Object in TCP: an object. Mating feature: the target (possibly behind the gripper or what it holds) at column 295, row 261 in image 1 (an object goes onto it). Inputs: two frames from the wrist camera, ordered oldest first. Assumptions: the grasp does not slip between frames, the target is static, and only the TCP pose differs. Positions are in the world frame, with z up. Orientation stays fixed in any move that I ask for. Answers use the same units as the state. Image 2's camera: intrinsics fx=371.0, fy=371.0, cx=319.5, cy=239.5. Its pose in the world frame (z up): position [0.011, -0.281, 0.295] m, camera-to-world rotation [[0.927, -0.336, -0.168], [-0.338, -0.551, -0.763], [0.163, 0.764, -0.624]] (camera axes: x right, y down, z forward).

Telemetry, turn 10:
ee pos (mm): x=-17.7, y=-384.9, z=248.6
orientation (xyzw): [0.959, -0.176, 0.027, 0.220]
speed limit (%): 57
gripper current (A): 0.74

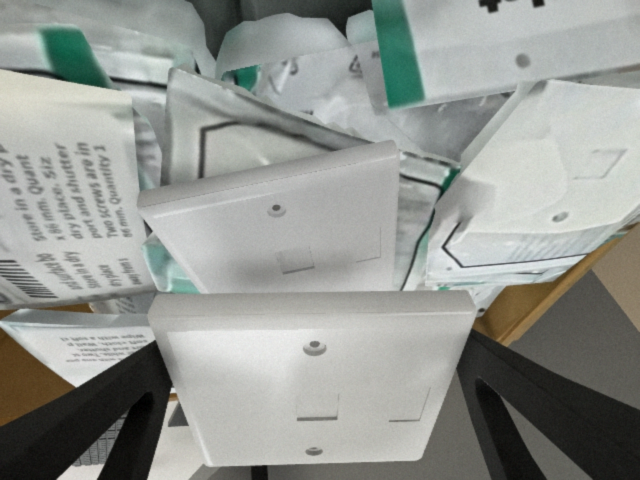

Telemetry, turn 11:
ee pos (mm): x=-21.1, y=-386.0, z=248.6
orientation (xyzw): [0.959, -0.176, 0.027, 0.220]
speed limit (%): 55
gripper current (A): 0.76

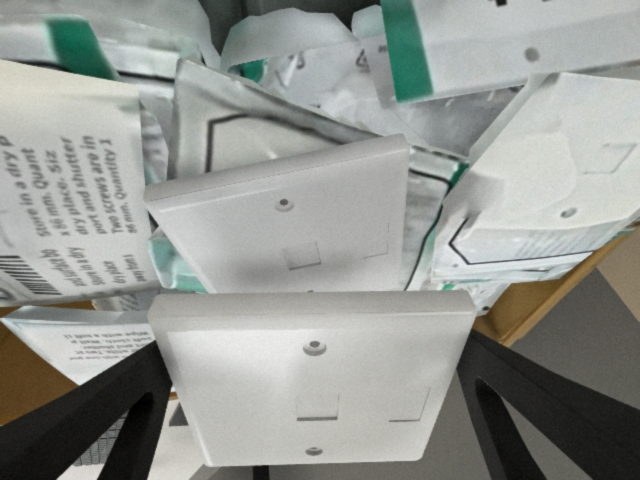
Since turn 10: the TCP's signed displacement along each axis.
x=-3.4, y=-1.1, z=0.0
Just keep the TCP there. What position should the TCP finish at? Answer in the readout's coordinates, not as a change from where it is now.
x=-21.1, y=-386.0, z=248.6
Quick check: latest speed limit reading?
55%
